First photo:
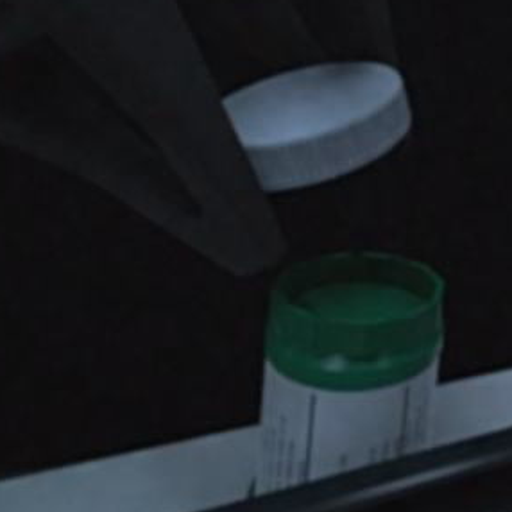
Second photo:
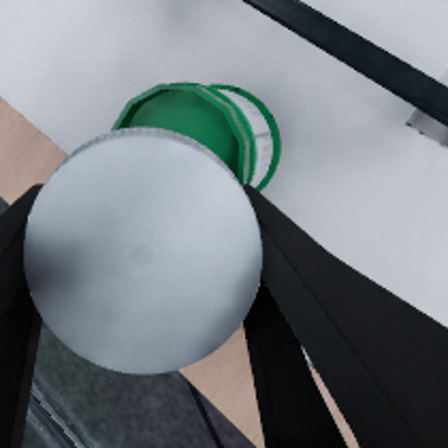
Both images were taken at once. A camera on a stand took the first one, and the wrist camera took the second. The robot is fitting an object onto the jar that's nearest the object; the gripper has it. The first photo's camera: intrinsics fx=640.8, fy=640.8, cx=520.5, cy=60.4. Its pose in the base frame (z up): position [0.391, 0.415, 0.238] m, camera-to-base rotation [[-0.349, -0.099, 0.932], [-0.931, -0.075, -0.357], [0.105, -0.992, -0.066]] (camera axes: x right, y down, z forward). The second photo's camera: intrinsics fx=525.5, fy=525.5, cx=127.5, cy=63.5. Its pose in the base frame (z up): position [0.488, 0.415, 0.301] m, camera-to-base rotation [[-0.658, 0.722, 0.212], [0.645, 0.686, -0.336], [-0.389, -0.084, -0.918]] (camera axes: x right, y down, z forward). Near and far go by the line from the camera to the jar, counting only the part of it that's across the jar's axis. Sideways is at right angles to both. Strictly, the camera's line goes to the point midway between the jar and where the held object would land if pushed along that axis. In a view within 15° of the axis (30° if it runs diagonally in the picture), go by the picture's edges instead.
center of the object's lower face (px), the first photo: (313, 137)
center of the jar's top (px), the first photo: (360, 283)
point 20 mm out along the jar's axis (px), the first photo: (369, 191)
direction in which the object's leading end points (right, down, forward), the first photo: [0.13, 0.93, 0.34]
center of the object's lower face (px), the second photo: (142, 237)
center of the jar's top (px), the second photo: (173, 155)
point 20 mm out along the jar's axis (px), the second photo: (143, 162)
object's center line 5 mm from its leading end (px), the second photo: (142, 247)
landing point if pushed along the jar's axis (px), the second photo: (187, 210)
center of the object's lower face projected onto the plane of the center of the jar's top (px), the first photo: (302, 274)
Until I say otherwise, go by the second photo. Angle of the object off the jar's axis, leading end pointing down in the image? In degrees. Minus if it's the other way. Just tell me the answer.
-13
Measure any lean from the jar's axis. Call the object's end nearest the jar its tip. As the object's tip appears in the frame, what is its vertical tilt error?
Tip tilted up
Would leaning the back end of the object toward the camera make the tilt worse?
Yes
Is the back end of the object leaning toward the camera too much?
Yes
